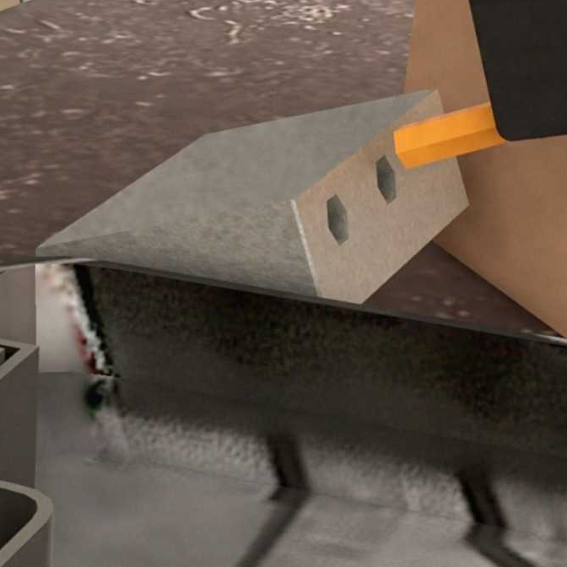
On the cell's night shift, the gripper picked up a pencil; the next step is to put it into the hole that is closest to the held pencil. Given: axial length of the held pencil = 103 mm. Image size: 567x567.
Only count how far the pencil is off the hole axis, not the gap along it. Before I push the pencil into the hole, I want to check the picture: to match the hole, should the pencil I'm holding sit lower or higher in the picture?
lower
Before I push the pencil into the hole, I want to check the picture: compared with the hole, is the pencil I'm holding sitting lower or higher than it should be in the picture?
higher
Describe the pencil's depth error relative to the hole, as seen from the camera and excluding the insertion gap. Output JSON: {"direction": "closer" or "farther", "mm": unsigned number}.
{"direction": "closer", "mm": 6.3}
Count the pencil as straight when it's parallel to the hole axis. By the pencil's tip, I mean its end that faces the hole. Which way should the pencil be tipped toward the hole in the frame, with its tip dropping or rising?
rising
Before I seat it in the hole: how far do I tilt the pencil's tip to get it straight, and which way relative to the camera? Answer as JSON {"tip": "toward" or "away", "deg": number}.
{"tip": "toward", "deg": 3}
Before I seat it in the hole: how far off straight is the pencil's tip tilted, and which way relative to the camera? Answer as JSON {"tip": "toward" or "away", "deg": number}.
{"tip": "away", "deg": 3}
